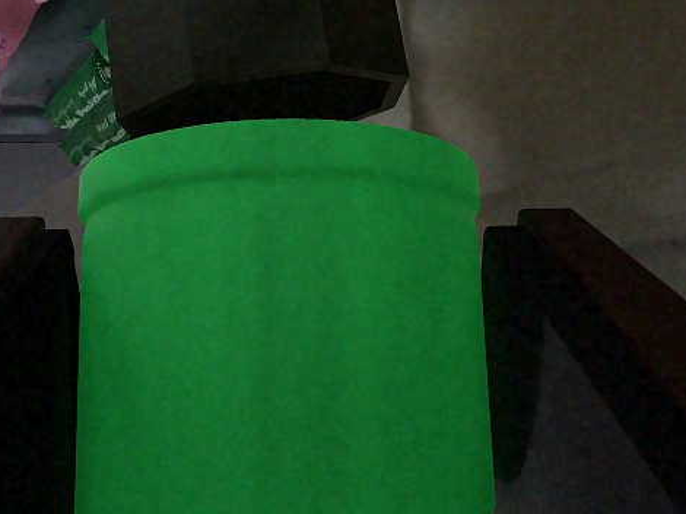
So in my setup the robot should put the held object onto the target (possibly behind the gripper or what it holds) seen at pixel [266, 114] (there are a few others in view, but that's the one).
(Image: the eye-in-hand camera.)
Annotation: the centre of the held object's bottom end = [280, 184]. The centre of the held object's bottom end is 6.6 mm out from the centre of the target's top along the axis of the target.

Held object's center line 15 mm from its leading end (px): [284, 382]
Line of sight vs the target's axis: 76 deg
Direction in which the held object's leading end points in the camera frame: [-0.03, -0.96, 0.29]
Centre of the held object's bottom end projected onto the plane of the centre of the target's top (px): [268, 103]

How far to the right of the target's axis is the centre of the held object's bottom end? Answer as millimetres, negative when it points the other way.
0.2

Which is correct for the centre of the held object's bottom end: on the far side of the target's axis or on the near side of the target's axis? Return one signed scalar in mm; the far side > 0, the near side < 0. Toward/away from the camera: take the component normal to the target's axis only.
-3.5

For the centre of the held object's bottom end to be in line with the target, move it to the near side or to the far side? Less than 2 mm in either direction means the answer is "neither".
Far side

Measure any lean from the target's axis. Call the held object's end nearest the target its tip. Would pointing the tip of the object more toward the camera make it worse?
No

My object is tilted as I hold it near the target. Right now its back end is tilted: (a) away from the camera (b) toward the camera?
b

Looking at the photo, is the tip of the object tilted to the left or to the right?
To the right.

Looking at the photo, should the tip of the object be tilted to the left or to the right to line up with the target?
To the left.
